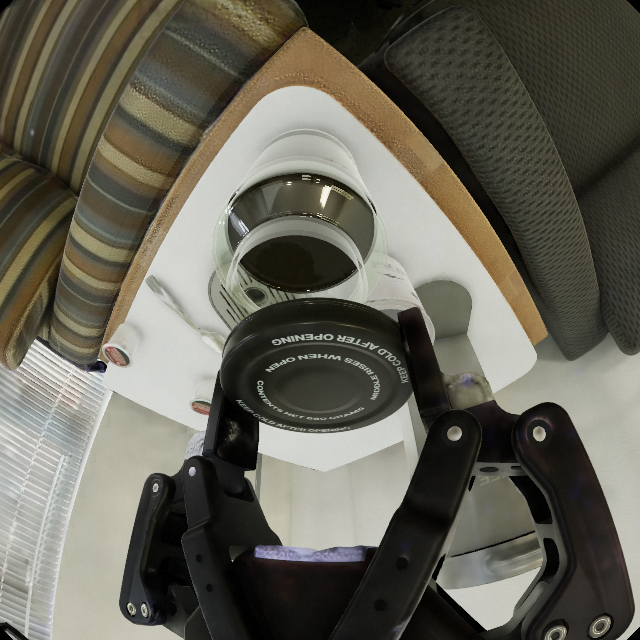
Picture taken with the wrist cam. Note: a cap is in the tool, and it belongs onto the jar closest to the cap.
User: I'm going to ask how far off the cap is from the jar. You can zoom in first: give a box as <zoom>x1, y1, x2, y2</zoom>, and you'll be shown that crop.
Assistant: <zoom>150, 120, 450, 420</zoom>
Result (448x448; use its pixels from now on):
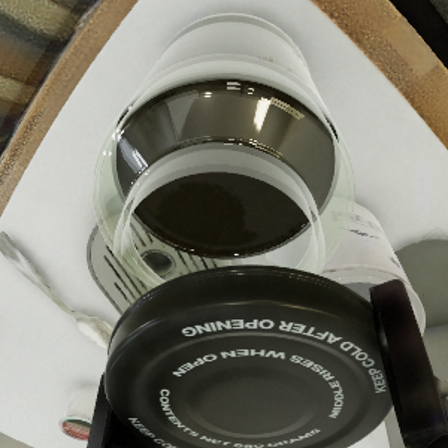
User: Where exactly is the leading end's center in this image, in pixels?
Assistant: (251, 373)
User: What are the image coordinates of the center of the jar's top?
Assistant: (219, 261)
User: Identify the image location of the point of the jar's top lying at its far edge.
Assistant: (220, 334)
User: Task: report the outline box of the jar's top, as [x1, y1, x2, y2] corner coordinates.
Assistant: [113, 164, 325, 333]
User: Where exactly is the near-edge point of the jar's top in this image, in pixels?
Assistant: (218, 163)
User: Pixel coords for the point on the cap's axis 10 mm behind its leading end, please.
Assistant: (251, 410)
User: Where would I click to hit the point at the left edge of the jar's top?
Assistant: (114, 260)
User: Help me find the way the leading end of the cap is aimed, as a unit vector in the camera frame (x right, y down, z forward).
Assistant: [0.00, -0.70, 0.71]
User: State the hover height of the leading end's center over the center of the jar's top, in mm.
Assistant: 35 mm
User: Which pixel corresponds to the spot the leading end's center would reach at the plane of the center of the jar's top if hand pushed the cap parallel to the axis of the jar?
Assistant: (249, 276)
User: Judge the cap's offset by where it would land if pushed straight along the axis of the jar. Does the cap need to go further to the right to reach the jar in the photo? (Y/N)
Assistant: N
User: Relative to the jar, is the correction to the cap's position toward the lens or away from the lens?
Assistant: Toward the lens
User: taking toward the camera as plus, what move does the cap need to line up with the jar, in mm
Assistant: +6 mm
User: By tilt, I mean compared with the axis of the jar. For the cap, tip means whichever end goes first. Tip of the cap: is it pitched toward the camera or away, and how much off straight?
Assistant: Toward, 2°
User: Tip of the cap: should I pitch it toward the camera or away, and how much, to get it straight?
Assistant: Away, 2°
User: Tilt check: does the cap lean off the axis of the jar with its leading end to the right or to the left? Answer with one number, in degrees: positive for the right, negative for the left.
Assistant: 1
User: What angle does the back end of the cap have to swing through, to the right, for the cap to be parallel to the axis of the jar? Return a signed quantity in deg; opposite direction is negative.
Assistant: 1
